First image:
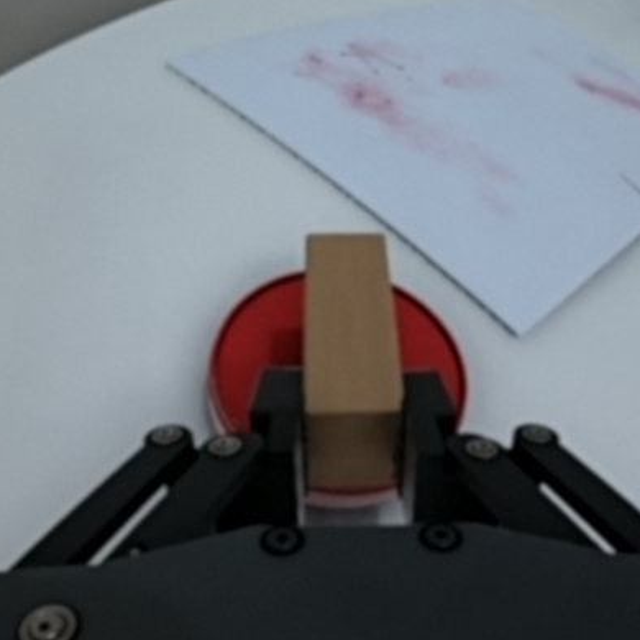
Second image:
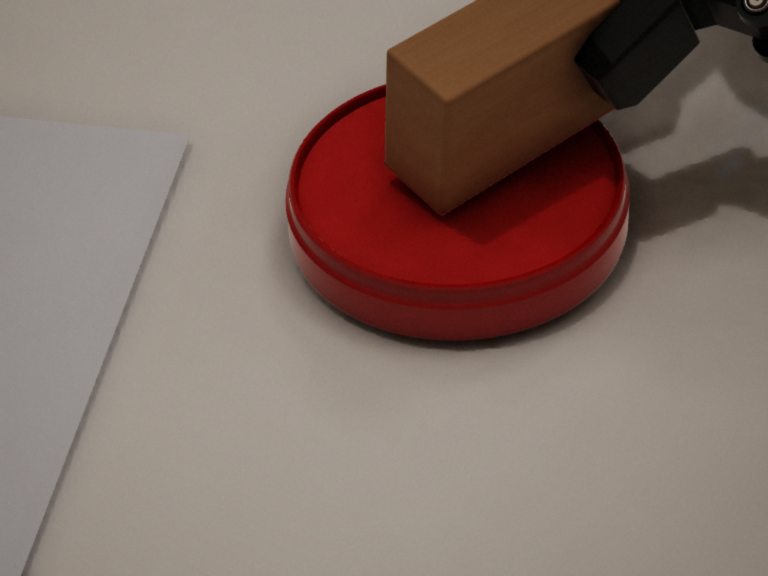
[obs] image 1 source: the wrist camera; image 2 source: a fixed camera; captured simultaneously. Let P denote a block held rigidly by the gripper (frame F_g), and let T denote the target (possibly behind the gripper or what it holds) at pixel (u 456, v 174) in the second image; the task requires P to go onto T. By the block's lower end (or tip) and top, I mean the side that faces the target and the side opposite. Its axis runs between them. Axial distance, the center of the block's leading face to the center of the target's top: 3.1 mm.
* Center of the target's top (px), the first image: (343, 363)
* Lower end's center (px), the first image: (345, 397)
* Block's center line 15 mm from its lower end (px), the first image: (347, 356)
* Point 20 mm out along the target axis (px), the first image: (358, 310)
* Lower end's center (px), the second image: (502, 136)
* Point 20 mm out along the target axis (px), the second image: (453, 89)
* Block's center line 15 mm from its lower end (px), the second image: (507, 79)
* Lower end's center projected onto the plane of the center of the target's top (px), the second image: (502, 149)
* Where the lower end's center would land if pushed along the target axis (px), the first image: (343, 404)

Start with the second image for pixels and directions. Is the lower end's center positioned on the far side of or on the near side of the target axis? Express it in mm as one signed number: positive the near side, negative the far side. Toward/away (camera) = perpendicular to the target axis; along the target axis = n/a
-7.2

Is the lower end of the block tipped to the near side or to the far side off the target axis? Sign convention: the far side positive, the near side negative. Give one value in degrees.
7

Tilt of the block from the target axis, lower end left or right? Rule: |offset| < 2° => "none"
Left

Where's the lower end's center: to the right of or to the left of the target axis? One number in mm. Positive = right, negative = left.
8.8

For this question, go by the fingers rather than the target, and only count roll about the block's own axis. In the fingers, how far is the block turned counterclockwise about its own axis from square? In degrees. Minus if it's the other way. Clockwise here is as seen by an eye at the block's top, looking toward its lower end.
1
